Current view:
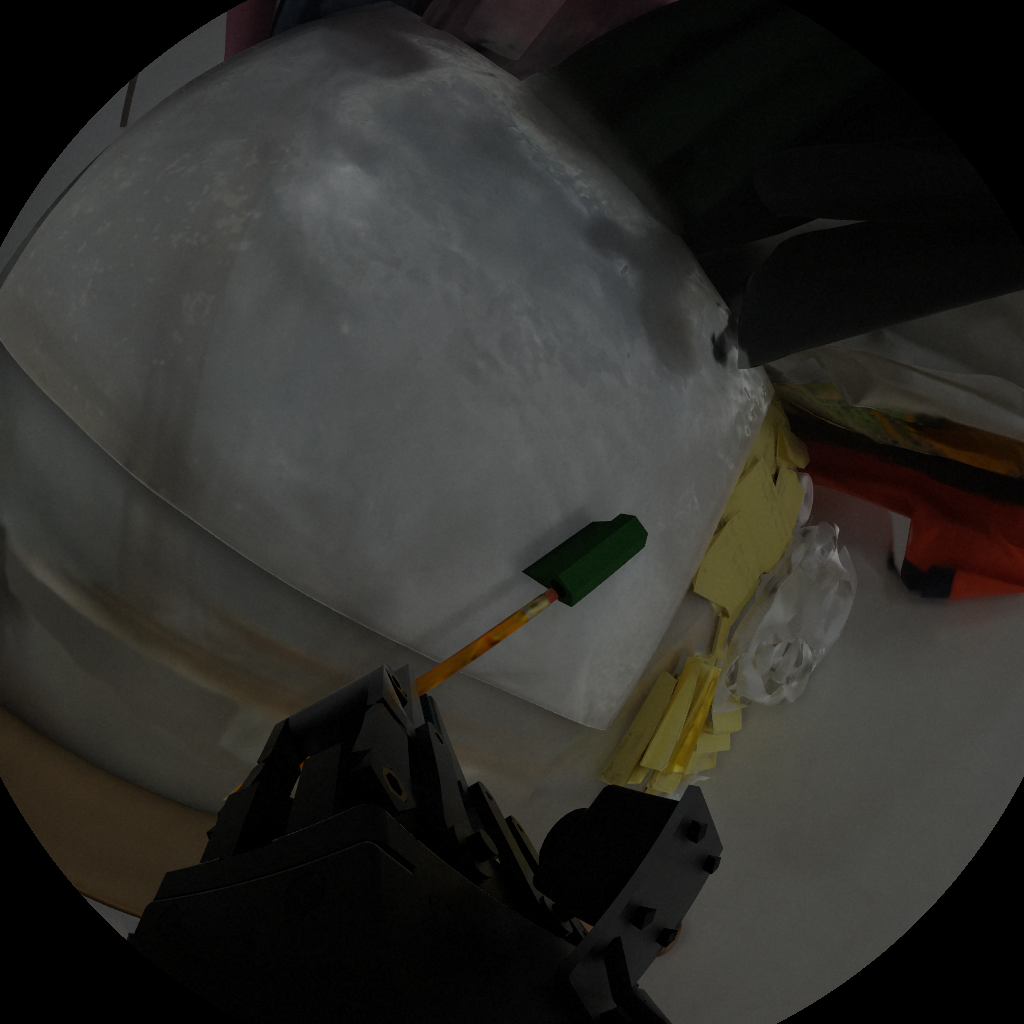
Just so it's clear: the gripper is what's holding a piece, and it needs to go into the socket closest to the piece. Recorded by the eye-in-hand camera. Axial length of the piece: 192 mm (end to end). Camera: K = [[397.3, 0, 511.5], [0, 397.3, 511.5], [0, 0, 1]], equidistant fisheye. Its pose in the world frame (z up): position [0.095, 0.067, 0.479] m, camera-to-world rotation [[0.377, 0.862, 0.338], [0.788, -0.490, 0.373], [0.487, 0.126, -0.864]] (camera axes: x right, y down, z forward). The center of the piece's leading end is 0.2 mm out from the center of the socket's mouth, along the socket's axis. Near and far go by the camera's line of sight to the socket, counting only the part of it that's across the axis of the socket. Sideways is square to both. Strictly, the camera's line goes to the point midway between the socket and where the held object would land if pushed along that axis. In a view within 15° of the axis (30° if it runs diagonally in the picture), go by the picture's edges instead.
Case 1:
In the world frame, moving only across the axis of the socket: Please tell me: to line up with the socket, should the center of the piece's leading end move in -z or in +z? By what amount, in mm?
4.7 mm +z

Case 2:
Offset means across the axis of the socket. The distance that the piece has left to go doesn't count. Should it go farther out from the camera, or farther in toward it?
Farther in toward the camera, 6.1 mm.

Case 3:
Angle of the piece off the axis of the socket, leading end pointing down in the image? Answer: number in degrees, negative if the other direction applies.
0

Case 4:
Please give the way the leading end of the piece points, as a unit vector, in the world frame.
[0.01, 1.00, -0.01]

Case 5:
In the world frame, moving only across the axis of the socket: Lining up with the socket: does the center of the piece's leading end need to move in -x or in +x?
-x

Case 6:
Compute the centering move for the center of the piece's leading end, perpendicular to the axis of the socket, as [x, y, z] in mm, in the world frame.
[-4.0, 0.0, 4.7]

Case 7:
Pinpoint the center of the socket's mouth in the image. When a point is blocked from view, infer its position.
(558, 588)

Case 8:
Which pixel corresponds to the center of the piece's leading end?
(554, 592)

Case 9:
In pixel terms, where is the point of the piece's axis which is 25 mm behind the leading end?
(513, 622)

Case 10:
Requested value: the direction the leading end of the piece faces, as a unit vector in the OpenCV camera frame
[0.79, -0.48, 0.39]

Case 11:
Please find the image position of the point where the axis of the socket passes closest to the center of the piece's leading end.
(557, 588)

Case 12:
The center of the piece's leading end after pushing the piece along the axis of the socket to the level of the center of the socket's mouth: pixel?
(555, 592)
